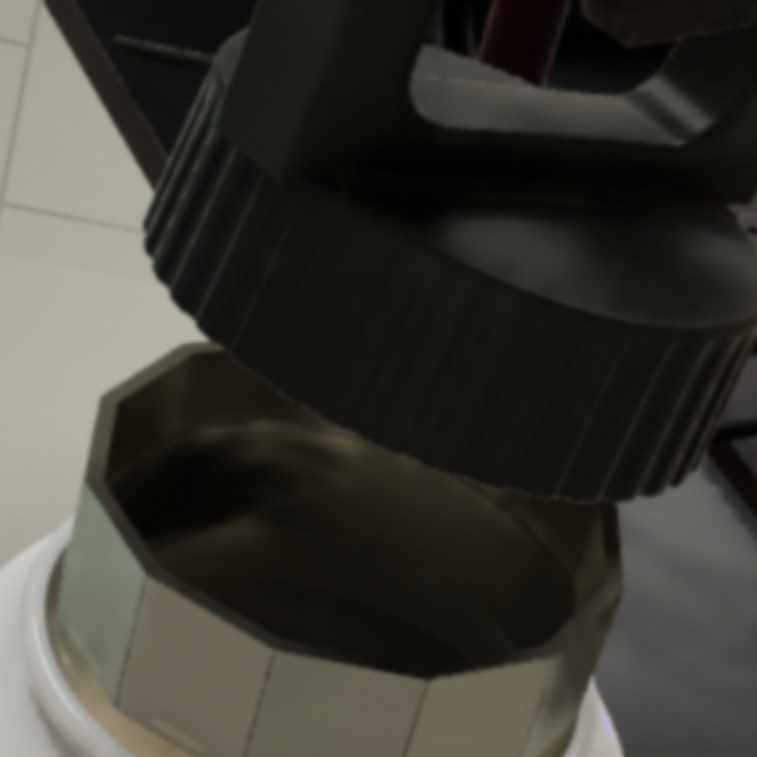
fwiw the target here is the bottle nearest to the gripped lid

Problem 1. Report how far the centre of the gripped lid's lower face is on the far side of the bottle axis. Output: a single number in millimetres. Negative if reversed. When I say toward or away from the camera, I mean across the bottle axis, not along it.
14.8
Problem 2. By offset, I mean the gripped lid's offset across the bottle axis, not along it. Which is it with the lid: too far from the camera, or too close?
Too far from the camera, 14.8 mm.
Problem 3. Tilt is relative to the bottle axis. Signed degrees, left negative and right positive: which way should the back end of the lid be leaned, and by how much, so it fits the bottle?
-7°
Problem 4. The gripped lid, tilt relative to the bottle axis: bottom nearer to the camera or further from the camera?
Nearer
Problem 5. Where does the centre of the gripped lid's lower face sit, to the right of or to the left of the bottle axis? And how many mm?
2.1 mm right
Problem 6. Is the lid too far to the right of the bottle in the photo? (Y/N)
Y
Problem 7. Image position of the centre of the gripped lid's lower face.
(428, 334)
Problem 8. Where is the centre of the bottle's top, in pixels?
(362, 492)
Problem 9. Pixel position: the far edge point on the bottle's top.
(404, 351)
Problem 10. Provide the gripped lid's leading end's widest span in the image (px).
605
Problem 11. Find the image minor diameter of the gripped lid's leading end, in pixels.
232
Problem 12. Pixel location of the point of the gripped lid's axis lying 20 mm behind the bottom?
(497, 182)
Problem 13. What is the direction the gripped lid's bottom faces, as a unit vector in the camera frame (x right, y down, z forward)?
[-0.40, 0.82, 0.41]
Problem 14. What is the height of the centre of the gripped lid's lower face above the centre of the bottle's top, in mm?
13.3
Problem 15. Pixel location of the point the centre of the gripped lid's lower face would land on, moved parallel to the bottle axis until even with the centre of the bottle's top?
(400, 427)
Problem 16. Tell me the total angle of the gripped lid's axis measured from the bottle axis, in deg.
12
